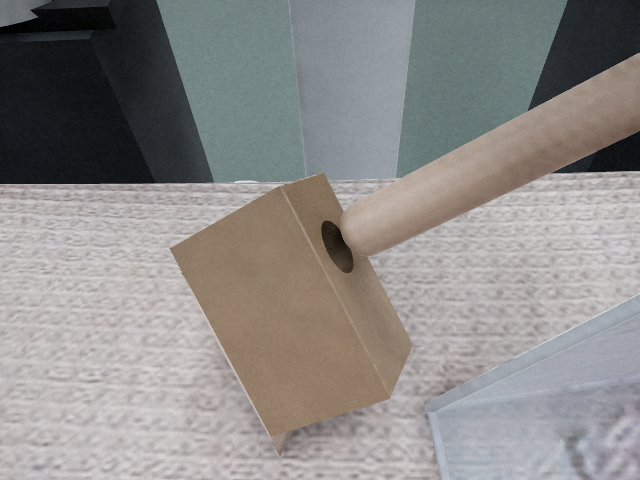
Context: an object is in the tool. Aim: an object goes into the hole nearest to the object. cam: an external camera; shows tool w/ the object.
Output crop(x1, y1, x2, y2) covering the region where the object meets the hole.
crop(270, 140, 520, 390)
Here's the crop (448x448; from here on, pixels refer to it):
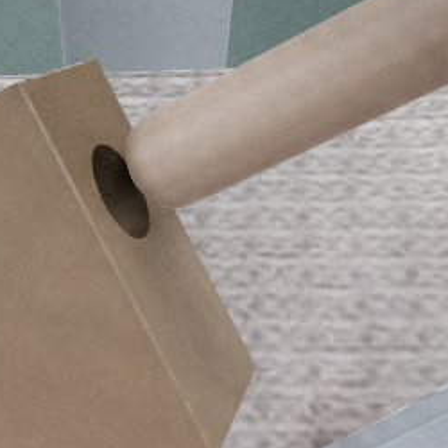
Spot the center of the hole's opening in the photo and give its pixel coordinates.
(121, 191)
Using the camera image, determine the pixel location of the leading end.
(140, 174)
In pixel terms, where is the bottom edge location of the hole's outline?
(144, 237)
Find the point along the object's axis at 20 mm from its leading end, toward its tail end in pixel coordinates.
(254, 117)
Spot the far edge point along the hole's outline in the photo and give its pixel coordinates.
(138, 182)
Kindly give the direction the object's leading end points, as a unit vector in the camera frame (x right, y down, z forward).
[-0.81, 0.41, 0.43]
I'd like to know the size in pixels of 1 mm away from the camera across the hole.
2.4
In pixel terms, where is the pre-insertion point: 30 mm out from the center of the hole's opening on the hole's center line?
(293, 108)
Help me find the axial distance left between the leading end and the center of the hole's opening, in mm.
4.8 mm
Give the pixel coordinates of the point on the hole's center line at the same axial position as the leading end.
(147, 178)
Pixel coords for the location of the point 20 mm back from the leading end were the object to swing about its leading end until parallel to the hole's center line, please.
(255, 118)
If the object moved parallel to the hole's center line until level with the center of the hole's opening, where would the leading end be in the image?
(114, 186)
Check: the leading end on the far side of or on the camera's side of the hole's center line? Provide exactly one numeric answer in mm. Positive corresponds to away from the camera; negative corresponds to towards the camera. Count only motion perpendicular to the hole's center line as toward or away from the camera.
-1.9
